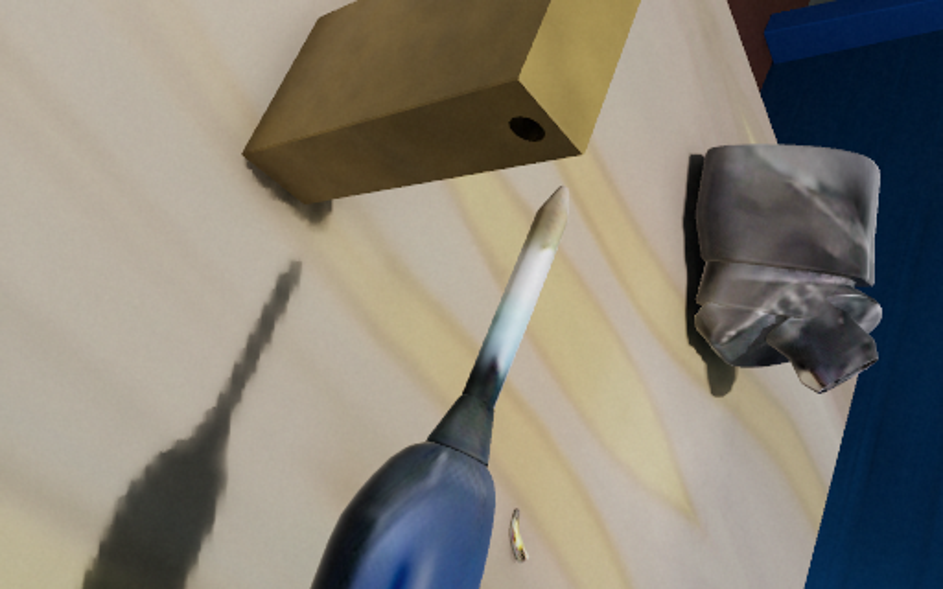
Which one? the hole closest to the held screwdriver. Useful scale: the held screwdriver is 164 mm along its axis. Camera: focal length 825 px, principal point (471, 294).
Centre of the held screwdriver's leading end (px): (564, 187)
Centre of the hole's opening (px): (527, 129)
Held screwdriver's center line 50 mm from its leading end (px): (461, 457)
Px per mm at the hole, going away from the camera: 3.3
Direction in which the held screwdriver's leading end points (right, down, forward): [0.35, -0.88, 0.33]
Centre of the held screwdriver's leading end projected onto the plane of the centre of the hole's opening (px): (578, 149)
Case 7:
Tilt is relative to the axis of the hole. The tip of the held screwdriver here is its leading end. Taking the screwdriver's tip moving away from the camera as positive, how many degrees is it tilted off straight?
-3°
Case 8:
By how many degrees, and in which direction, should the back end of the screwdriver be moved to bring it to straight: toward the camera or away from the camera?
3°, toward the camera
